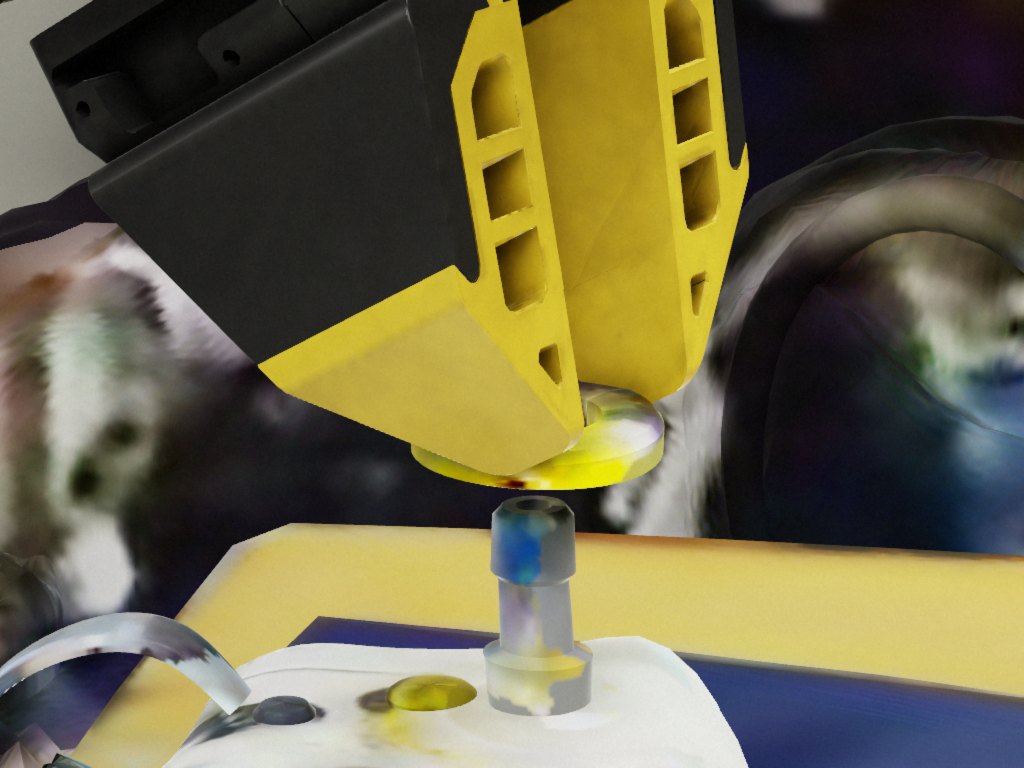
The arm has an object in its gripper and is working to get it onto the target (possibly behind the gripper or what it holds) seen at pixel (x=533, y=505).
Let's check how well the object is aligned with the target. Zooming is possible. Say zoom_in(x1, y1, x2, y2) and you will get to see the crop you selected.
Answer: zoom_in(410, 330, 770, 690)
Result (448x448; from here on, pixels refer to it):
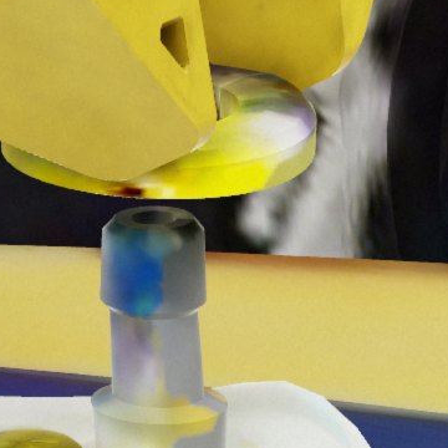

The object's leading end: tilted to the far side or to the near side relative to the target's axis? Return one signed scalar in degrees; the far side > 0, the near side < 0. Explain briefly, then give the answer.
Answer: Leading end at (161, 149)
10 mm back along its center line: (163, 66)
If it were straight, that would be at (161, 66)
The difference has a component of 0.4 px to the near side
At about 2.42 px/mm, that's 0.4 / 2.42 = 0.2 mm
Its top leans asin(0.2 / 10) = 1° that way, so its leading end points to the far side
Answer: +1

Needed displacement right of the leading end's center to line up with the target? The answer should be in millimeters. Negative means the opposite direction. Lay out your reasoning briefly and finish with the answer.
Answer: Leading end at (161, 149), target at (153, 217)
Gap along the axis ≈ 9.3 mm
Pushed straight on, it lands at (161, 226)
Its miss has a component of 8.2 px right
Scale that way ≈ 8.63 px/mm
Offset = 8.2 / 8.63 = 1.0 mm
Answer: -1.0

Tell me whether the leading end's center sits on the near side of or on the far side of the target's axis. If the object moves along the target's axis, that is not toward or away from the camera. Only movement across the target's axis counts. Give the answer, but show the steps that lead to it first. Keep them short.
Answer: Leading end at (161, 149), target at (153, 217)
Gap along the axis ≈ 9.3 mm
Pushed straight on, it lands at (161, 226)
Its miss has a component of 8.9 px to the near side
Scale that way ≈ 2.69 px/mm
Offset = 8.9 / 2.69 = 3.3 mm
Answer: near side

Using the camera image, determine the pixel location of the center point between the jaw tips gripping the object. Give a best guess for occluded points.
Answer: (238, 124)

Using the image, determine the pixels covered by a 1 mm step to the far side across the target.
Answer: 2.7
